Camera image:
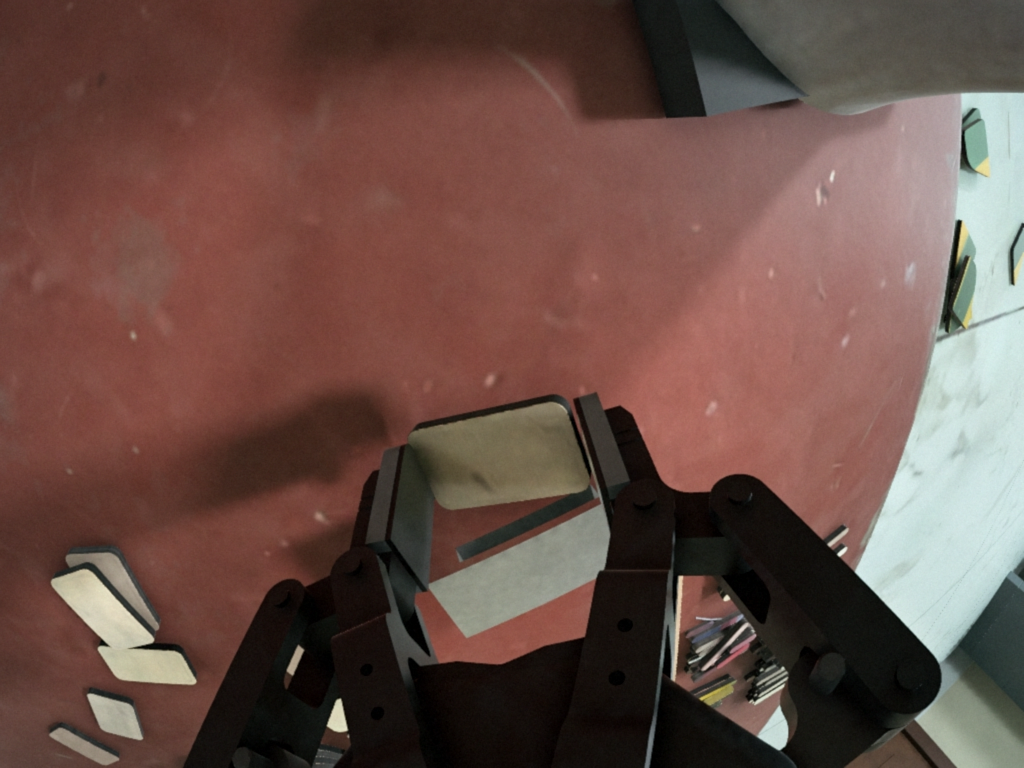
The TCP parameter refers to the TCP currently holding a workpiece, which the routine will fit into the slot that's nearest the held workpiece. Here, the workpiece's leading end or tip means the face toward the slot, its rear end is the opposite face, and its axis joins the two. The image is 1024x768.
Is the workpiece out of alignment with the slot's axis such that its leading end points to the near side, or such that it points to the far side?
near side

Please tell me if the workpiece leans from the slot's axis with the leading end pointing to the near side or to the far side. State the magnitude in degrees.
9° to the near side

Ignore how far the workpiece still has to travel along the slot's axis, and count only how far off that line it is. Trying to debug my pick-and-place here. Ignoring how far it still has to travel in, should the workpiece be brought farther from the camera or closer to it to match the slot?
Farther

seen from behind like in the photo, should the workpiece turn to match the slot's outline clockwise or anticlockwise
anticlockwise

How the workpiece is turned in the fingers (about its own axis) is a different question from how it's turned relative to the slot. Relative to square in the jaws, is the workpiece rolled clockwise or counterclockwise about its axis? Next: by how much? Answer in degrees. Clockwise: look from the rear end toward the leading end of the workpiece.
15° clockwise

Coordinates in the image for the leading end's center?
[515, 497]

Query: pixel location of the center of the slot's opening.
[527, 523]

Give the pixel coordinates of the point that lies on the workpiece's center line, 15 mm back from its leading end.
[497, 455]

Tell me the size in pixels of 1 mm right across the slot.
3.1

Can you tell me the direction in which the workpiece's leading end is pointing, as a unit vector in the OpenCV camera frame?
[0.34, 0.88, 0.35]

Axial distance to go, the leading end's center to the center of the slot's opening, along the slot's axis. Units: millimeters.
19.0 mm

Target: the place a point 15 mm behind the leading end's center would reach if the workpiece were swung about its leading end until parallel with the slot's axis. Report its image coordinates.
[498, 459]

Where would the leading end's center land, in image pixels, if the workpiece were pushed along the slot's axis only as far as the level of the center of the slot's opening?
[533, 538]
